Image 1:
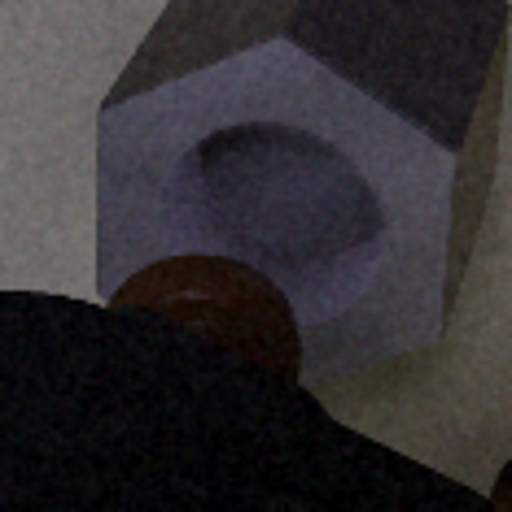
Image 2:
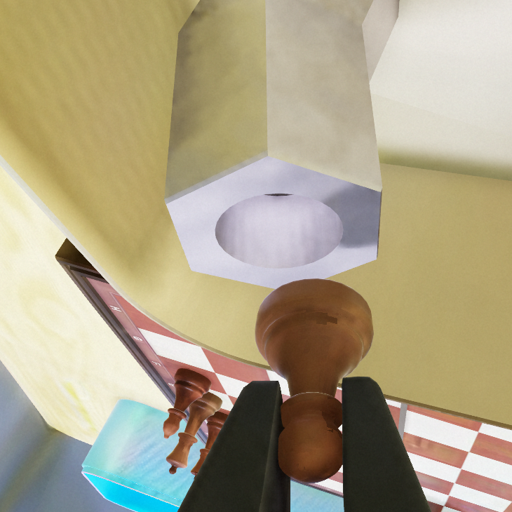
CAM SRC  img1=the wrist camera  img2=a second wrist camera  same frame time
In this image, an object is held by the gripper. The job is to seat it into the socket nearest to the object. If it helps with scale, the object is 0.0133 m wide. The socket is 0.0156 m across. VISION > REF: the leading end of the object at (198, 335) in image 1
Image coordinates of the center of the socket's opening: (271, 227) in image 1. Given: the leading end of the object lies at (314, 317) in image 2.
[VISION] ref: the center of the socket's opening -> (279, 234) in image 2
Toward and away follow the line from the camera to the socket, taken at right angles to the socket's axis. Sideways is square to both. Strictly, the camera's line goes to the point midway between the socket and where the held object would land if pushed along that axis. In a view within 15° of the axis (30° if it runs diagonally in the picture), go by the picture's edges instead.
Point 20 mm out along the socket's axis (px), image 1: (208, 360)
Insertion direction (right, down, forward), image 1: [0.18, -0.48, 0.86]
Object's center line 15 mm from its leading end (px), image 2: (314, 429)
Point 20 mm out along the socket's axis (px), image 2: (283, 386)
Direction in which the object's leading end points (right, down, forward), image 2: [-0.04, -0.70, 0.71]
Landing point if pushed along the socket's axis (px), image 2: (310, 235)
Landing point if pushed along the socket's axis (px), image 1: (235, 260)
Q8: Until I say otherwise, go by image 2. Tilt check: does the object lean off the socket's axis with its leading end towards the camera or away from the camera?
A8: Away
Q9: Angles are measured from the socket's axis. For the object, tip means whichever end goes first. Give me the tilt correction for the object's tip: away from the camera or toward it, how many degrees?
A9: Toward the camera, 15°
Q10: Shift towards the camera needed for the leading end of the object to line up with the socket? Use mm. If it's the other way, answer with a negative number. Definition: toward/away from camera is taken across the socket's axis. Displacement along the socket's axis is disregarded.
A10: 0
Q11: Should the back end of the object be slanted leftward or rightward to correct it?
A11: It should be slanted rightward.
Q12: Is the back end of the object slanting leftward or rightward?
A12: It slants leftward.
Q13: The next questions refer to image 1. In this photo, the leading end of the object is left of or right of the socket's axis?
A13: Left
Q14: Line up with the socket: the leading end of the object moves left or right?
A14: Right
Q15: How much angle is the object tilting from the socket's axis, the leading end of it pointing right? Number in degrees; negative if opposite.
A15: -15
